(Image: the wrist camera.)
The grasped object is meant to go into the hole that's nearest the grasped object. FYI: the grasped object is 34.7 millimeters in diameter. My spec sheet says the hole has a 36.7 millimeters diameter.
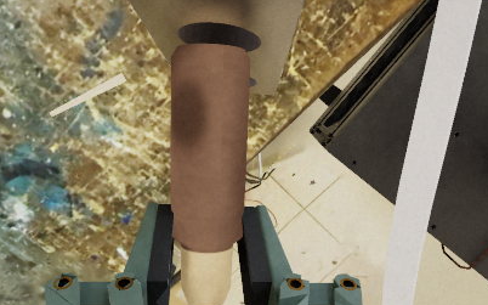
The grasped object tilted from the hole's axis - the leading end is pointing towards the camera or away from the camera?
towards
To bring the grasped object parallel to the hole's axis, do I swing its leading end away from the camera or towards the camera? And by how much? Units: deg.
away, 9.4 deg
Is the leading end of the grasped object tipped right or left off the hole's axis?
left
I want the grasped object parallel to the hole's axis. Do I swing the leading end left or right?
right
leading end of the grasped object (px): [211, 49]
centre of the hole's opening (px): [219, 39]
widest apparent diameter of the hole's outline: 84 px
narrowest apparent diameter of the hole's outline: 30 px
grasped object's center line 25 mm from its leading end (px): [210, 107]
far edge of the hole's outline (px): [218, 52]
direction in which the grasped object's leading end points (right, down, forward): [0.03, -0.99, -0.17]
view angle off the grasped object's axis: 81.5 deg
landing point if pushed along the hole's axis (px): [212, 38]
